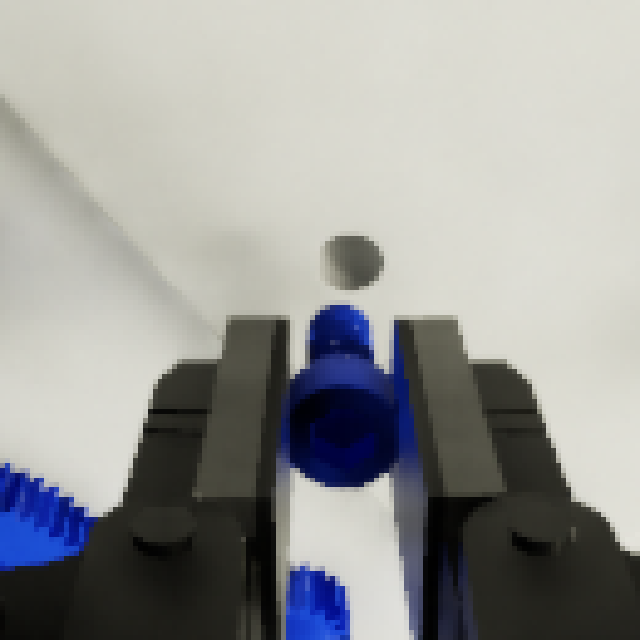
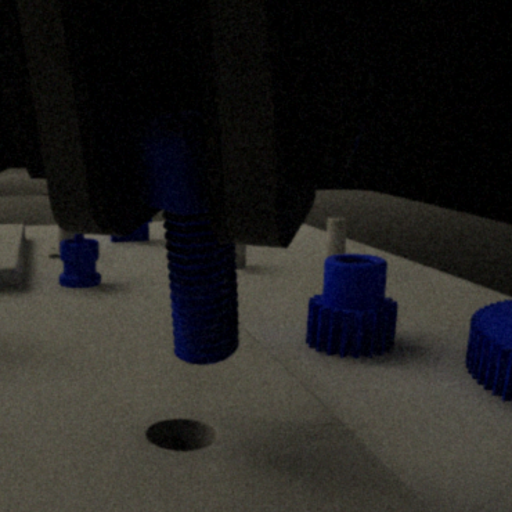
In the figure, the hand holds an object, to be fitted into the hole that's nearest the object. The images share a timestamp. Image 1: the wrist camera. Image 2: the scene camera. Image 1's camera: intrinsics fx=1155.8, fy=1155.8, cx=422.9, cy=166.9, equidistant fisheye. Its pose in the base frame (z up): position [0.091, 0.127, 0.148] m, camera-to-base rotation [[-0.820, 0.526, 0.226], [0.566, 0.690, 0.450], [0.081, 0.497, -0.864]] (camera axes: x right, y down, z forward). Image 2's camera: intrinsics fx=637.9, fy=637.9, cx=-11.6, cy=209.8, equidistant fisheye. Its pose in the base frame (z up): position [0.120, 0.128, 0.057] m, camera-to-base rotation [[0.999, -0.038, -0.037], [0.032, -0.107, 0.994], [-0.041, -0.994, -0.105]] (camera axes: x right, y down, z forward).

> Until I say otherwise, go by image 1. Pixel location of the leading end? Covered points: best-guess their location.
[339, 332]
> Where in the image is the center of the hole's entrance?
[349, 263]
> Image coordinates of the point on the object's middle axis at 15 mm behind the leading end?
[341, 384]
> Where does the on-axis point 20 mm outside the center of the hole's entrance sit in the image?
[353, 358]
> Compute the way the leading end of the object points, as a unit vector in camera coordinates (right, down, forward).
[-0.08, -0.26, 0.96]
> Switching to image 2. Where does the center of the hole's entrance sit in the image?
[181, 433]
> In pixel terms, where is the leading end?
[206, 347]
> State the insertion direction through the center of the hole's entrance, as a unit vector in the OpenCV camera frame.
[0.04, 0.99, 0.11]
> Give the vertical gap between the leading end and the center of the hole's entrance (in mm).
10.8
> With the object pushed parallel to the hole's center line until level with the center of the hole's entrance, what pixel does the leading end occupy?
[201, 425]
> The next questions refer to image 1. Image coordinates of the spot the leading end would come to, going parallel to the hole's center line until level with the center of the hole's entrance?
[337, 283]
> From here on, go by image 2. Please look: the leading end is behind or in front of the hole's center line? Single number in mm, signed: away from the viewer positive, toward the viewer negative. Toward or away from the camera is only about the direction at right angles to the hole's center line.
2.5
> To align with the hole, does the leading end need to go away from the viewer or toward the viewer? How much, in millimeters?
2.5 mm toward
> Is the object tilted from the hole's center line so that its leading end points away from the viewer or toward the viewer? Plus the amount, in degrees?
14° away
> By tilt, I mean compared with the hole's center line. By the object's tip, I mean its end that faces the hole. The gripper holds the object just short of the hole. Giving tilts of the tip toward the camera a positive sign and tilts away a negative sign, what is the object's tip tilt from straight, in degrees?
-14°
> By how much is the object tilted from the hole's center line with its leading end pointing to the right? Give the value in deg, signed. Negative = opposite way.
5
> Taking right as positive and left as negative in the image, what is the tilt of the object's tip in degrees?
5°
